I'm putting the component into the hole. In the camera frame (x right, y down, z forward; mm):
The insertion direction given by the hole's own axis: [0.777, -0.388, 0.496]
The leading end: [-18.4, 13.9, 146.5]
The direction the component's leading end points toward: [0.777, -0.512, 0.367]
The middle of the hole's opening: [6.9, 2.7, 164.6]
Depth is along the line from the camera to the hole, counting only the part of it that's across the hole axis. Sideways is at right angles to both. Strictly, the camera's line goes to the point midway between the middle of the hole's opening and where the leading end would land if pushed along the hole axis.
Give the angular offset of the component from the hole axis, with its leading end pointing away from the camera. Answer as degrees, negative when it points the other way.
-8
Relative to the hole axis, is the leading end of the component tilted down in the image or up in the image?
up
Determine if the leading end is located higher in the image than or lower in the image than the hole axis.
higher
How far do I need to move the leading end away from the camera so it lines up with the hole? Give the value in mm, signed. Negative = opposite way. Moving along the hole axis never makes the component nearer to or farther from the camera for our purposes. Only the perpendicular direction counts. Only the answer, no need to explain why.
2.1
